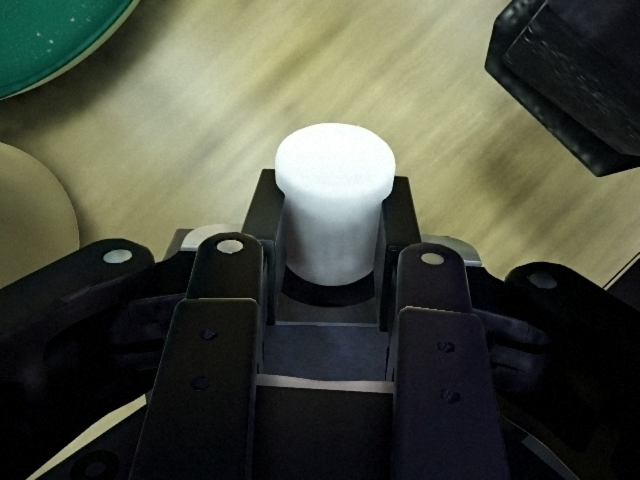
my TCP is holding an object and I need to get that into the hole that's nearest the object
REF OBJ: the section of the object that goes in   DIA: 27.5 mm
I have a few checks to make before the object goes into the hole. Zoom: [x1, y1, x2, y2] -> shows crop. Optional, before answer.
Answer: [130, 50, 450, 370]
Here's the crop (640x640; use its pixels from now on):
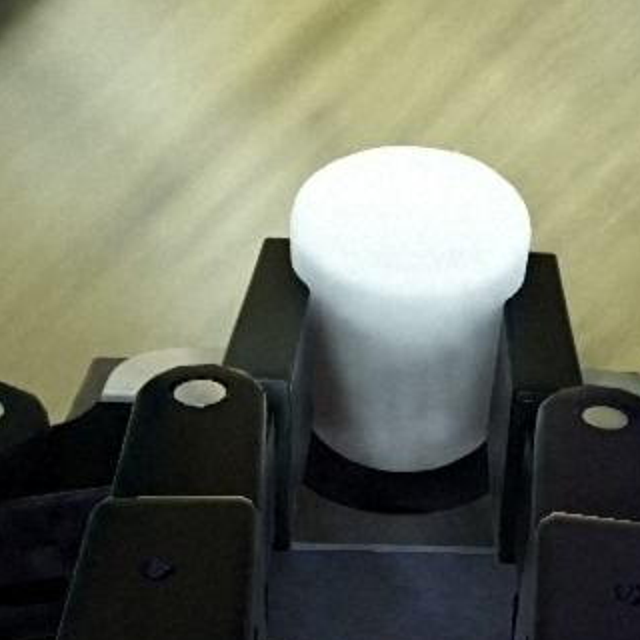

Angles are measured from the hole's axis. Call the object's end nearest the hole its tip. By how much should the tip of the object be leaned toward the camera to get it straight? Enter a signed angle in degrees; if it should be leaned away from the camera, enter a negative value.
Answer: 16.1°

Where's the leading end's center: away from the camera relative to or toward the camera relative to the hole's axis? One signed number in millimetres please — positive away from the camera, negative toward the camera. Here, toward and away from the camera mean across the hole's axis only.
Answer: 4.6

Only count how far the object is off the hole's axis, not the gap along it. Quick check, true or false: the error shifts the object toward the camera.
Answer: False
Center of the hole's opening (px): (396, 448)
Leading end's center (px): (400, 404)
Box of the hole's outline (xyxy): [282, 393, 510, 514]
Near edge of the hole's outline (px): (393, 514)
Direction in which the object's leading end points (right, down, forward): [-0.02, 0.71, 0.70]
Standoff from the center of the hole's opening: 4.2 mm
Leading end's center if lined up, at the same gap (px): (398, 421)
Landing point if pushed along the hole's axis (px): (399, 431)
